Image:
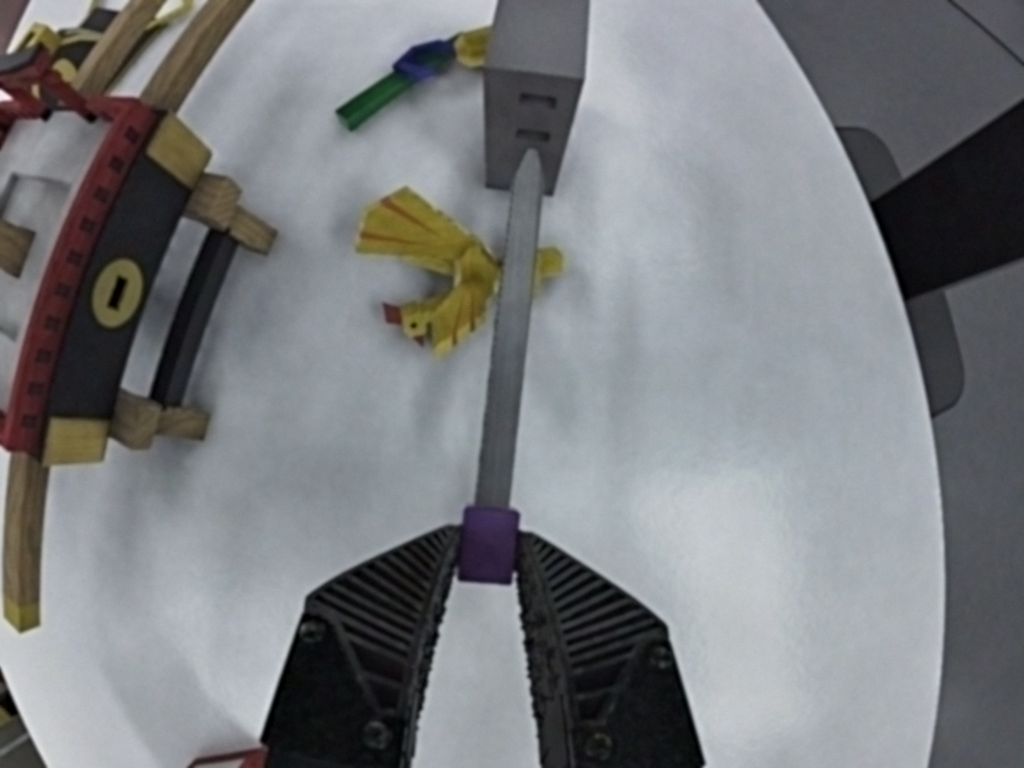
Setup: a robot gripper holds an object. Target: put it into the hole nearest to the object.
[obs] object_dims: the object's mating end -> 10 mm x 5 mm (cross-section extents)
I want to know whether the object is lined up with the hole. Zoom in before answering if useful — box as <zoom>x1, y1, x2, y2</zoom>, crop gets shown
<zoom>450, 100, 610, 260</zoom>
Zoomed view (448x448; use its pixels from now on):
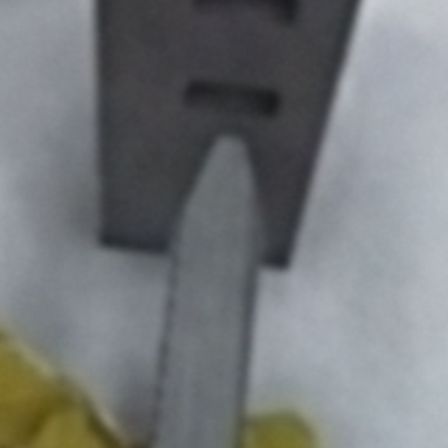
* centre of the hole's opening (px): (231, 99)
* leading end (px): (228, 144)
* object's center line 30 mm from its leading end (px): (203, 361)
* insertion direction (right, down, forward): [0.12, -0.99, 0.09]
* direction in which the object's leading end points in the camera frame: [0.11, -0.98, 0.13]
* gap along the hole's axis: 4.1 mm
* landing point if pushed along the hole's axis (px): (232, 117)
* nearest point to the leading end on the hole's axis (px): (228, 127)
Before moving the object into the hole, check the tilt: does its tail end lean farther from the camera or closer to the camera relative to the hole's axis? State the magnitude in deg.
closer, 3°
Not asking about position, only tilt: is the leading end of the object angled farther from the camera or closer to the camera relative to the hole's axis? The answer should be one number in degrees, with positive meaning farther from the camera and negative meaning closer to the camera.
3
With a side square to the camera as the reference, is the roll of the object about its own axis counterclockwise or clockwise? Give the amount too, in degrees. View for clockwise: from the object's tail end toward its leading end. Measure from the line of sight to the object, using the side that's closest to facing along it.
clockwise, 6°
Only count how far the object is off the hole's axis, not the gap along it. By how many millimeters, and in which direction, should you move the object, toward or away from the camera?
3.9 mm toward the camera
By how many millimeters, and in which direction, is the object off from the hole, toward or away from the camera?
3.9 mm away from the camera
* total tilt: 3°
